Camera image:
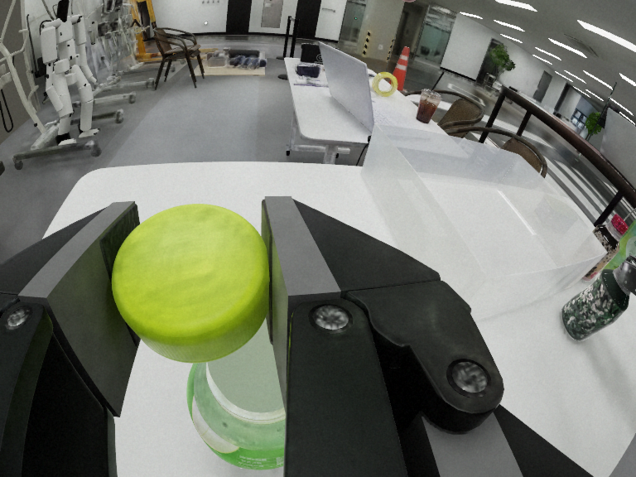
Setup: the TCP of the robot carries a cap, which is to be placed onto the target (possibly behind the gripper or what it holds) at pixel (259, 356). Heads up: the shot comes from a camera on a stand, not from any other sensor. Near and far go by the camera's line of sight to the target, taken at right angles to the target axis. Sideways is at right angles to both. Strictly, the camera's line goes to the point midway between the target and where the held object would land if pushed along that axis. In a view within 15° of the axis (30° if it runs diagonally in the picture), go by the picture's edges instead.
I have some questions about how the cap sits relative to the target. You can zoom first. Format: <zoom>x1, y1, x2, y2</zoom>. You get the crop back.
<zoom>120, 170, 390, 440</zoom>
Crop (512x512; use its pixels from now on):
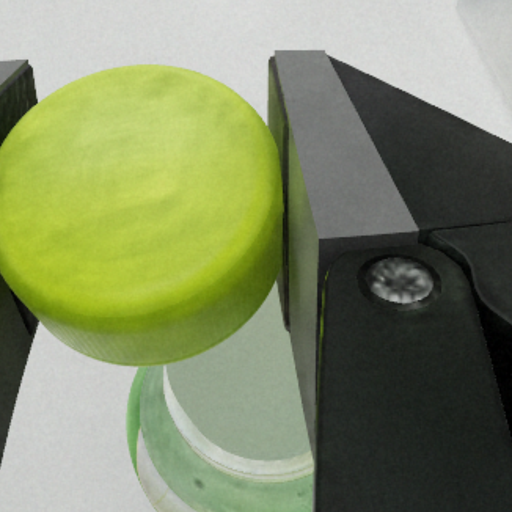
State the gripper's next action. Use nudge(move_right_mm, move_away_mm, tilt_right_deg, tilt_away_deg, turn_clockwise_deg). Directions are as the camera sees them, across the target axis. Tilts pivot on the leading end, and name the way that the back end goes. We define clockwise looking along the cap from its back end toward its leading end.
nudge(10.1, -10.6, 1, 2, 0)
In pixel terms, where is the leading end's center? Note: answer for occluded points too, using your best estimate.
x=145, y=230
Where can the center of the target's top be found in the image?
x=263, y=354
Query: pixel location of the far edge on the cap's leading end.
x=132, y=126
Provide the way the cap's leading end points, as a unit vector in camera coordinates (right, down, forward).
[-0.16, 0.66, 0.74]
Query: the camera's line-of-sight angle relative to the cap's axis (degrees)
33
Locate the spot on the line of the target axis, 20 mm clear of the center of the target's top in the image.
x=259, y=287
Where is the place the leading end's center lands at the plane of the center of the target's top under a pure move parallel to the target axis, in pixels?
x=171, y=300
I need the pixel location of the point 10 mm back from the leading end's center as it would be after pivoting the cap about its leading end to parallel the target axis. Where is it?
x=127, y=172
